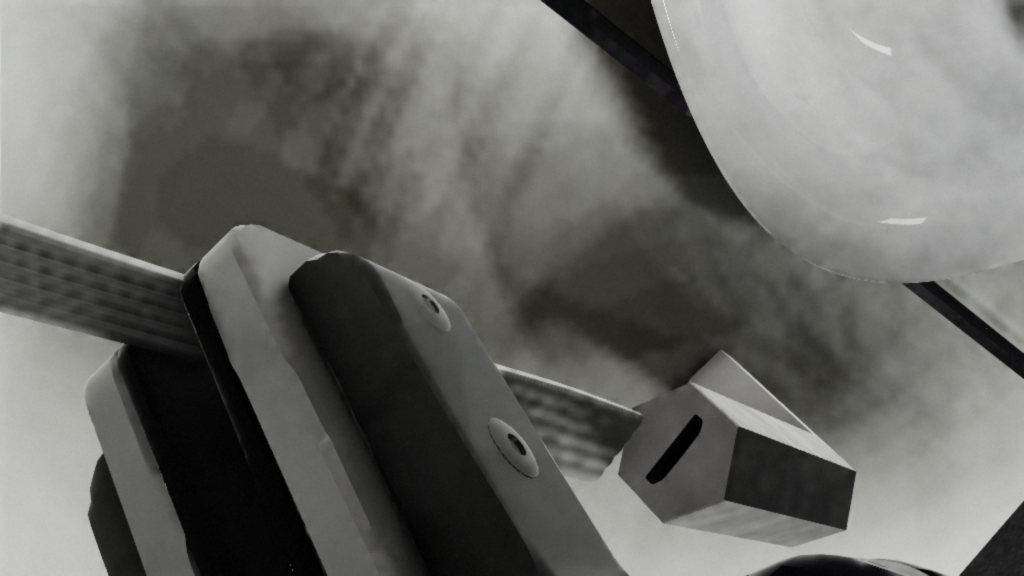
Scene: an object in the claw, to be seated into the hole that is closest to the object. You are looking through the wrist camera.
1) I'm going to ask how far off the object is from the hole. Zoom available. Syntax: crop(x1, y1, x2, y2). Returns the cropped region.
crop(310, 146, 740, 576)
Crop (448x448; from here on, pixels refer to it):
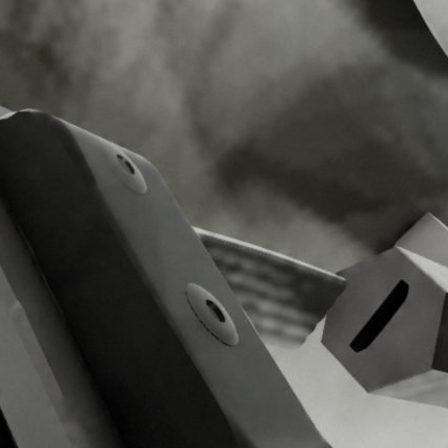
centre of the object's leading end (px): (321, 315)
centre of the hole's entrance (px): (381, 318)
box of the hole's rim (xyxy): [350, 280, 408, 352]
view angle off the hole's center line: 30°
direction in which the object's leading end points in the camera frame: [0.47, 0.26, 0.84]
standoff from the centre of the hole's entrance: 21 mm
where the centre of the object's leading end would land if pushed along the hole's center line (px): (385, 333)

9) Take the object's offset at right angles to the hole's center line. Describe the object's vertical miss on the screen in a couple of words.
Too far down

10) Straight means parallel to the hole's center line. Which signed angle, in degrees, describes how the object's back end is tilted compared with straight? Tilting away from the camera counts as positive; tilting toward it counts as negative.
-10°

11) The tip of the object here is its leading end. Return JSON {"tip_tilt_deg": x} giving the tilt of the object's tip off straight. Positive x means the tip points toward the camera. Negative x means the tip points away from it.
{"tip_tilt_deg": -10}

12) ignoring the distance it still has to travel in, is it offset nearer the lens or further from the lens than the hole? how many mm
nearer the lens, 2 mm

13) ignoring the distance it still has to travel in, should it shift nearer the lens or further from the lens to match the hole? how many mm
further from the lens, 2 mm

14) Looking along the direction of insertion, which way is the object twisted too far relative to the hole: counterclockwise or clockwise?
counterclockwise

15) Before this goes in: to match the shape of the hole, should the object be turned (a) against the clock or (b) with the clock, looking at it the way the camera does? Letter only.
b
